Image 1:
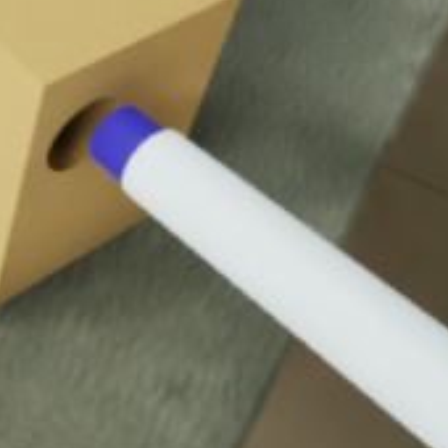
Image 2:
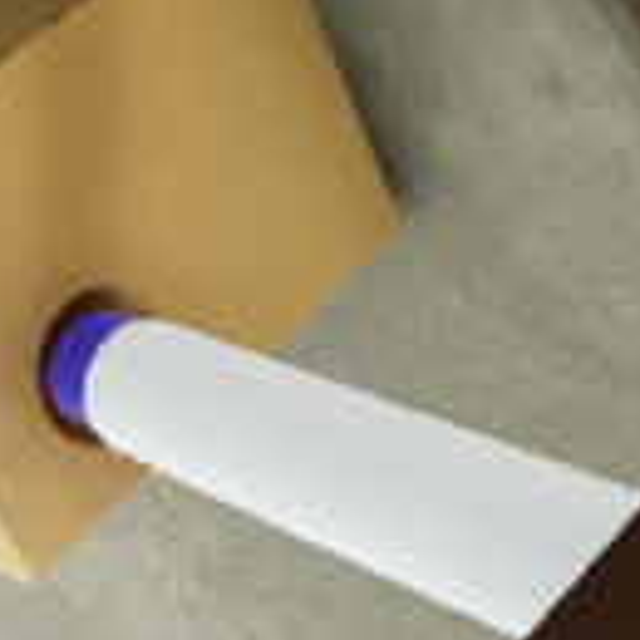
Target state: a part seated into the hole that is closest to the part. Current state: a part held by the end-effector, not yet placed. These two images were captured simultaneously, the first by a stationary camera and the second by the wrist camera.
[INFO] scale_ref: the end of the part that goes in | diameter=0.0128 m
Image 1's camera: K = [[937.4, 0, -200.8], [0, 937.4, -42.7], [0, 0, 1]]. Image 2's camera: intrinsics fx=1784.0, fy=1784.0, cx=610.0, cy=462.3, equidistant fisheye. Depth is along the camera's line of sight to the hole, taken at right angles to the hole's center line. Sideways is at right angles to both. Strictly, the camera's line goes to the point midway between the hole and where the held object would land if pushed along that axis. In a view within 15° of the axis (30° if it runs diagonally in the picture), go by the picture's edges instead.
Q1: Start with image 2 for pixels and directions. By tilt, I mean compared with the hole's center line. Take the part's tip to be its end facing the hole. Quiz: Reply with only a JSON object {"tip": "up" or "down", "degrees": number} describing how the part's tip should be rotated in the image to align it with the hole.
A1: {"tip": "down", "degrees": 6}
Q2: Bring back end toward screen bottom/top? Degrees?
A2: Toward screen top, 6°
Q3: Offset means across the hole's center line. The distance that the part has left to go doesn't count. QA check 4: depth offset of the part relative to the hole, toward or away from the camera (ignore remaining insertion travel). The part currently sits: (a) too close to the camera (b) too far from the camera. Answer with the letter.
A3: a
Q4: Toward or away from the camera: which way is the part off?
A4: Toward the camera
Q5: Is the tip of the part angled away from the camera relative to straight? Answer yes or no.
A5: yes
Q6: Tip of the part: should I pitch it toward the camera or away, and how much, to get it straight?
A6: Toward, 4°
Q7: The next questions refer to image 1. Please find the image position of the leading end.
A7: [113, 132]
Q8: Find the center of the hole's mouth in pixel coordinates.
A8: [84, 134]
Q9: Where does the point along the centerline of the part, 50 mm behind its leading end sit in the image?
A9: [407, 364]
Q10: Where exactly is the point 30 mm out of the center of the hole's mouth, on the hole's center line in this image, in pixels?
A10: [228, 269]
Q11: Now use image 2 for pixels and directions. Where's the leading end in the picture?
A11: [96, 366]
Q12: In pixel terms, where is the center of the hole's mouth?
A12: [103, 366]
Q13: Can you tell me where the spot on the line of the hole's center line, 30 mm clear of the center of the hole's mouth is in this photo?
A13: [306, 412]
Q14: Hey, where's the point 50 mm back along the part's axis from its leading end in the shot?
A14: [436, 507]
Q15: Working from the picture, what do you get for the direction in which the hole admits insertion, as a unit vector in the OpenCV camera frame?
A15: [-0.79, -0.17, 0.58]
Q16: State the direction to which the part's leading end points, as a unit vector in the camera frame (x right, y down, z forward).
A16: [-0.73, -0.25, 0.63]
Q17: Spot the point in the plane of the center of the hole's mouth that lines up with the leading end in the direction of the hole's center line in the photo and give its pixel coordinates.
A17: [75, 362]
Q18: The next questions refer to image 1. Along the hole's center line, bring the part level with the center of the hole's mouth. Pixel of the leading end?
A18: [98, 118]
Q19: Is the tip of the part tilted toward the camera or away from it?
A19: away
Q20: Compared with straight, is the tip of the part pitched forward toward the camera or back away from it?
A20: The tip is pitched back away from the camera.
